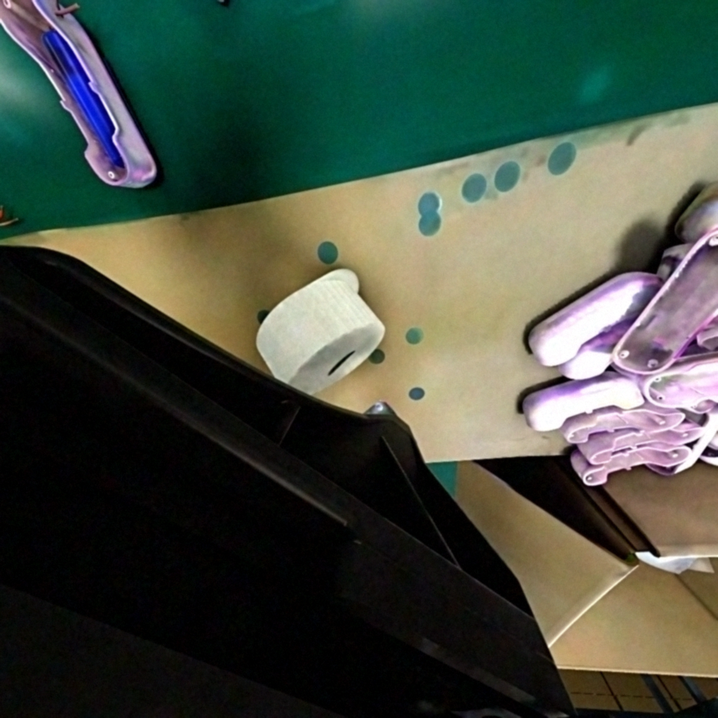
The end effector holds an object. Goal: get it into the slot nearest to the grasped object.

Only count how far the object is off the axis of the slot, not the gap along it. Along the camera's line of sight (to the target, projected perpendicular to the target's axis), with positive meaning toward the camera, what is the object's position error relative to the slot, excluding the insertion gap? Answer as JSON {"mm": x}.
{"mm": 3.7}
